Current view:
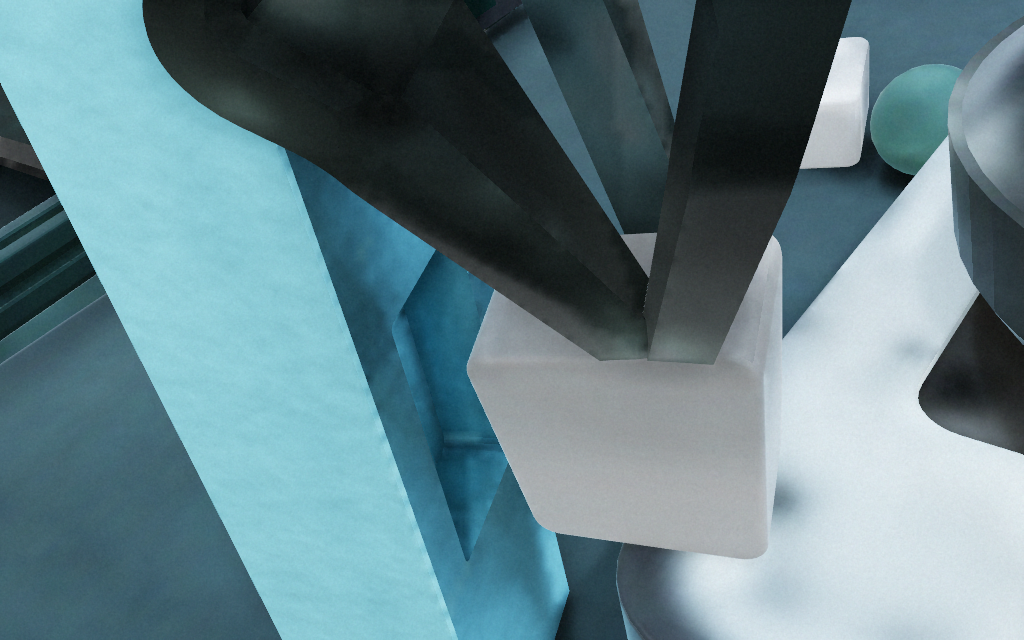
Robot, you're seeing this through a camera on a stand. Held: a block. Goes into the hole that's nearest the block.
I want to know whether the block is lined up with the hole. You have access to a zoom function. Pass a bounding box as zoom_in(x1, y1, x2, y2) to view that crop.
zoom_in(270, 10, 900, 640)
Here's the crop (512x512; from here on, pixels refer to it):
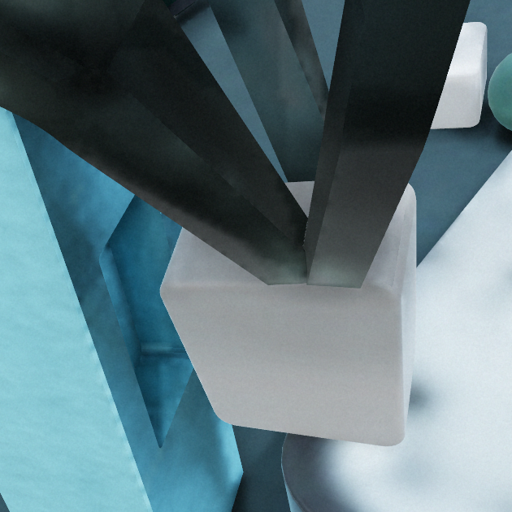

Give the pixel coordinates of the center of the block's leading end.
[204, 310]

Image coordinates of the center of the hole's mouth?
[154, 314]

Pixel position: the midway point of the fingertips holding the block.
[338, 263]

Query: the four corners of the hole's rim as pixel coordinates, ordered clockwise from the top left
[149, 169], [197, 356], [160, 451], [97, 258]

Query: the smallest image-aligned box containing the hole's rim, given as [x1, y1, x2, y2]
[97, 169, 197, 451]

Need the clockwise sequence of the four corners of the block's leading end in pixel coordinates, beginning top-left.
[190, 186], [244, 328], [217, 423], [153, 286]

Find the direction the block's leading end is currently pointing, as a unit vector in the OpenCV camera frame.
[-0.93, -0.02, 0.37]

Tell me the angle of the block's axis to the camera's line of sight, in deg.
69°

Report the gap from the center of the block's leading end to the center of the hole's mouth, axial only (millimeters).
8 mm

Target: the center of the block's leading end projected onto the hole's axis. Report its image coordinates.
[200, 317]

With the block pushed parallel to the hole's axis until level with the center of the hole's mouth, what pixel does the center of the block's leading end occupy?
[160, 307]

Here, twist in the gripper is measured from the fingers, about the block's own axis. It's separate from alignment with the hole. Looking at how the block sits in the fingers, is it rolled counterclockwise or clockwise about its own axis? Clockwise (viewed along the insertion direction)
Counterclockwise

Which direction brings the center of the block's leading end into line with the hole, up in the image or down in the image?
Down

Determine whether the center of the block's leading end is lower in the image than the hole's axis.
No

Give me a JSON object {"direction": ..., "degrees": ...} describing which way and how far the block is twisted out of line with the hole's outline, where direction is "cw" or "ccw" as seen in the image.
{"direction": "ccw", "degrees": 10}

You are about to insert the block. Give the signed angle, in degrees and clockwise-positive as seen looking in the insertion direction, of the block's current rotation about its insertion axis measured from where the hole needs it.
-10°

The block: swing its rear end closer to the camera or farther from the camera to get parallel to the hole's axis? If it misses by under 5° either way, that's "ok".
ok

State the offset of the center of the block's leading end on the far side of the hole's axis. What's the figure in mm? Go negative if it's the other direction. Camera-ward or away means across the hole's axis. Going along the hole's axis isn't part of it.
+2
